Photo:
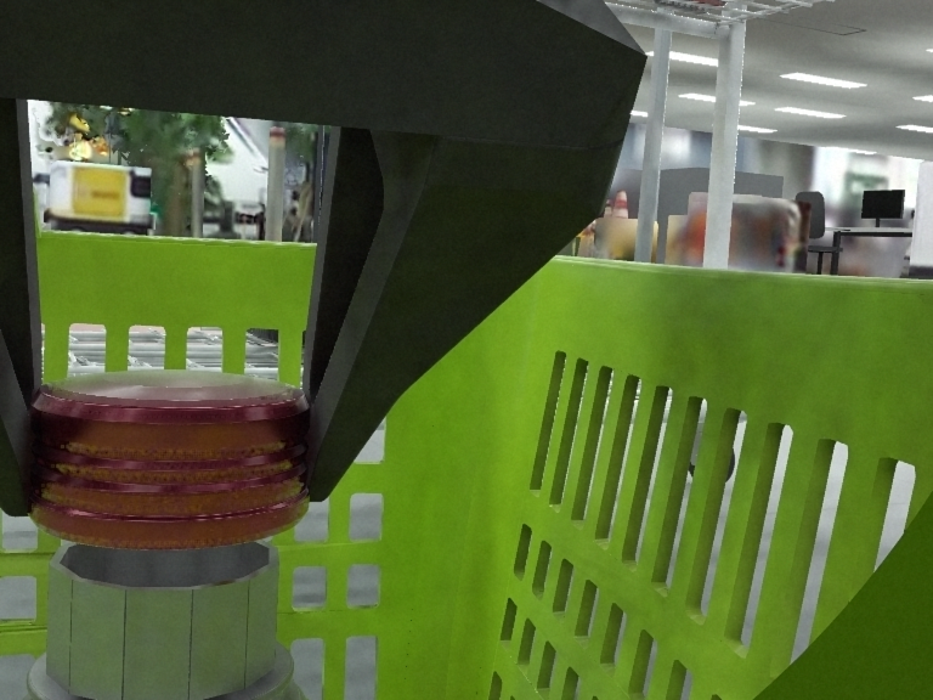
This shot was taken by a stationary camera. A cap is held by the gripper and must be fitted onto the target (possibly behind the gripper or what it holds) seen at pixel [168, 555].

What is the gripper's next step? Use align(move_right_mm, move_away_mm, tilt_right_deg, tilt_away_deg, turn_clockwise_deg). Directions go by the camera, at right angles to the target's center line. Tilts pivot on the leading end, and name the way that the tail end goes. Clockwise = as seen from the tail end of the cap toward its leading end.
align(-0.3, 4.6, 0, 0, 0)

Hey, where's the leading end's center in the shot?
(171, 515)

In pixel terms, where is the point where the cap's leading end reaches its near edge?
(170, 554)

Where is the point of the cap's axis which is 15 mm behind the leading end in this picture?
(175, 413)

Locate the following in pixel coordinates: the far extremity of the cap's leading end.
(172, 485)

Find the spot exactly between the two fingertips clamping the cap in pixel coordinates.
(173, 479)

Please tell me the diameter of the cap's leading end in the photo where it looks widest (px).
280

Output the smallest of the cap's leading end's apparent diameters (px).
69

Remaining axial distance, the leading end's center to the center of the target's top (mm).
7.1 mm

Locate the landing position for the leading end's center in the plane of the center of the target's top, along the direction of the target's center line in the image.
(169, 564)

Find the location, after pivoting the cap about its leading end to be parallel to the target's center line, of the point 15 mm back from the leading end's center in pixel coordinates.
(174, 413)

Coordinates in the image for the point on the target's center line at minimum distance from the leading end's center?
(169, 508)
